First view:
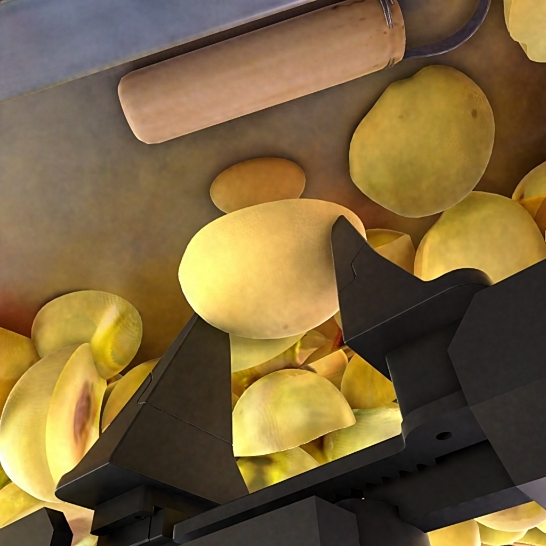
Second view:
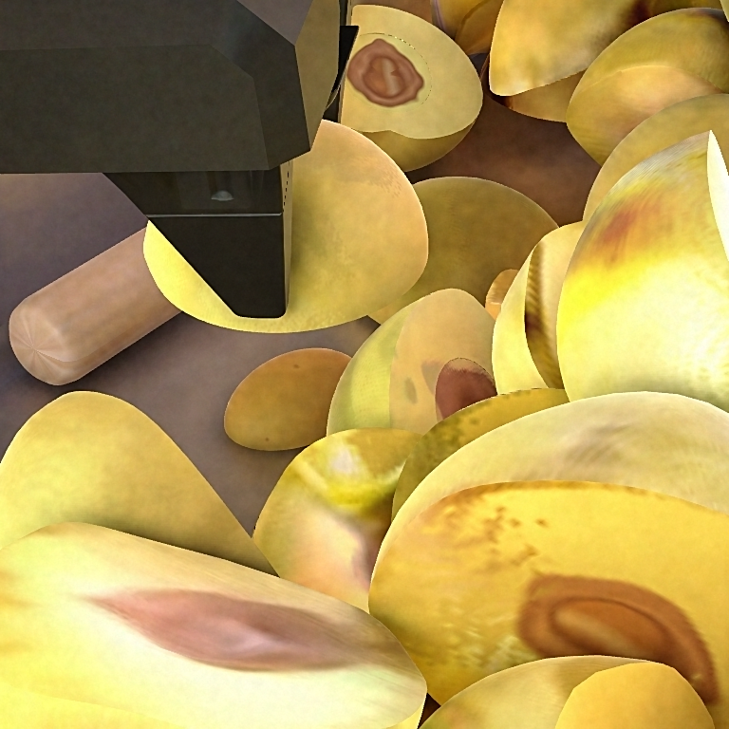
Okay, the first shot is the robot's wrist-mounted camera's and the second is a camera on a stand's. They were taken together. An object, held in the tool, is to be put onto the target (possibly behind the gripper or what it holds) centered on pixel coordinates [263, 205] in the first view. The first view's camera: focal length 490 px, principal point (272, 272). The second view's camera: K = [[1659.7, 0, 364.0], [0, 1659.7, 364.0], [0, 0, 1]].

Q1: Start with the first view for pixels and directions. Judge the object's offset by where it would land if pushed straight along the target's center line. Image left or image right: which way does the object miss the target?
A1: Image left
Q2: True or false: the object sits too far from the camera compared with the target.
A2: False
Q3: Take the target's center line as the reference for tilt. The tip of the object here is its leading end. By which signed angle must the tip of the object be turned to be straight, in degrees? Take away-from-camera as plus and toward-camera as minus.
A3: +5°
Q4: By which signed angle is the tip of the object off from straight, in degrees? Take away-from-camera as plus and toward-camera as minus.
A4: -5°
